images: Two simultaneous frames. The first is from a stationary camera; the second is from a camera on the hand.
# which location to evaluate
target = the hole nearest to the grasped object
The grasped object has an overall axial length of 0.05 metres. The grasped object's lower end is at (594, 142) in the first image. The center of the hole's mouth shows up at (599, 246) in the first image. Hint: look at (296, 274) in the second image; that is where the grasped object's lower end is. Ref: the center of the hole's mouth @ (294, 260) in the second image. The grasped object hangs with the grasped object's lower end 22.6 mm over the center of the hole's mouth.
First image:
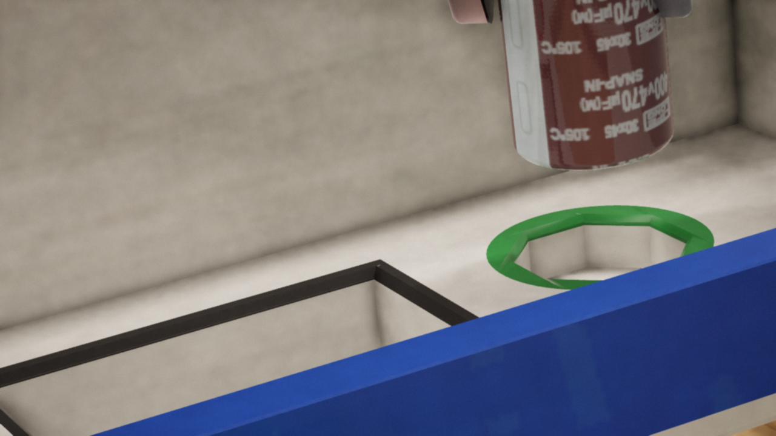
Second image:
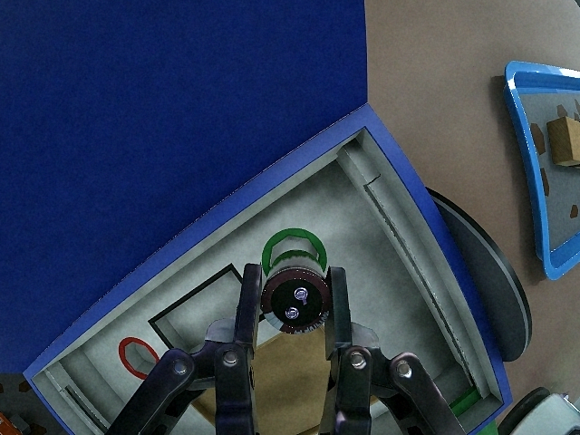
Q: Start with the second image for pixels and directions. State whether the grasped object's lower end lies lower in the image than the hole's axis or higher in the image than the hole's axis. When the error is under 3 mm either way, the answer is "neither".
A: Lower
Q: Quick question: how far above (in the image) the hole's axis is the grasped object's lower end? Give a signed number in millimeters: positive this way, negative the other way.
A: -4
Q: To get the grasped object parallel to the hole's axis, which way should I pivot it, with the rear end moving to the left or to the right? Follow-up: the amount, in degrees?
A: Right, 1°
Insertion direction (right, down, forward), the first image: [0.09, 0.93, 0.35]
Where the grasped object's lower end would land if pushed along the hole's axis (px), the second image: (295, 266)
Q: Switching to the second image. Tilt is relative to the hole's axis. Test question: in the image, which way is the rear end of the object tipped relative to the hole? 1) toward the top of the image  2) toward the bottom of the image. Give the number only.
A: 2
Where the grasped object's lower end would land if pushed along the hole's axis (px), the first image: (601, 253)
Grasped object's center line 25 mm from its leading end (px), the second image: (296, 288)
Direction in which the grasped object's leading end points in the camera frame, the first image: [0.12, 0.92, 0.38]
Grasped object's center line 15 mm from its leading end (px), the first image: (587, 68)
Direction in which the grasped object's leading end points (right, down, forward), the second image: [0.02, -0.06, 1.00]
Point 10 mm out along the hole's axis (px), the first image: (596, 197)
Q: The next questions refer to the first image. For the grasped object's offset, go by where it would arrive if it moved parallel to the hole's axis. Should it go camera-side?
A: No.
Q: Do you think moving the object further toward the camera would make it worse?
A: Yes
